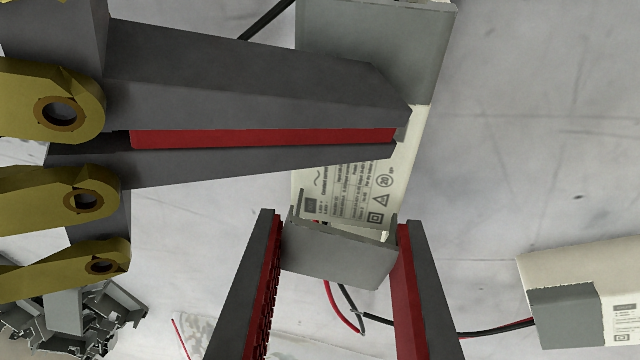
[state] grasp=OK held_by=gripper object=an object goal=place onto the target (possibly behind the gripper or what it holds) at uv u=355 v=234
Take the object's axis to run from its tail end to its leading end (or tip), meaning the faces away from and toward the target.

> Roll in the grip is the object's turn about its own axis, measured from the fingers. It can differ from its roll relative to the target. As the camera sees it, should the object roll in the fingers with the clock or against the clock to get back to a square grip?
against the clock
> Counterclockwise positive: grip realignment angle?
+13°
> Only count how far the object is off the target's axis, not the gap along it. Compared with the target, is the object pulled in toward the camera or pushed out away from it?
Pulled in
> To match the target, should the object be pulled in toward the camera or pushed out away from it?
Pushed out
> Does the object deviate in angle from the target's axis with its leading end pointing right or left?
left
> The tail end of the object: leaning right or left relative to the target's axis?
right
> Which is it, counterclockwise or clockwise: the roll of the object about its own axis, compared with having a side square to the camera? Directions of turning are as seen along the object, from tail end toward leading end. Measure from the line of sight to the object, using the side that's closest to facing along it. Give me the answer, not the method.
clockwise
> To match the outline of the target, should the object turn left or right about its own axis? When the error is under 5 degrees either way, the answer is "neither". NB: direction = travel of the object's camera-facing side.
left
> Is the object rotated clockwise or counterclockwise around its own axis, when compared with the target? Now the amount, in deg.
12 degrees clockwise
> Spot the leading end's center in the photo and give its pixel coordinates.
[339, 220]
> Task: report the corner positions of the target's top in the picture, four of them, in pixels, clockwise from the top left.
[331, 219], [384, 227], [378, 248], [329, 240]
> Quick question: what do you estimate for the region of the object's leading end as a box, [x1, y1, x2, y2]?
[286, 187, 397, 249]
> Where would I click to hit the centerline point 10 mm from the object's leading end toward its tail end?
[338, 241]
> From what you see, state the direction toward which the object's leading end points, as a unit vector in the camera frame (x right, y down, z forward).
[0.08, -0.65, 0.76]
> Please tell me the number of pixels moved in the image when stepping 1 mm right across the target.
2.6
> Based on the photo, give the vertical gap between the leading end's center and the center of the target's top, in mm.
3.6
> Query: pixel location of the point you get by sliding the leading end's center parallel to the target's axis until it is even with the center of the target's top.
[340, 213]
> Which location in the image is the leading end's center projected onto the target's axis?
[355, 241]
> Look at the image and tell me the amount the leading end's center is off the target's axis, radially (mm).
12.2
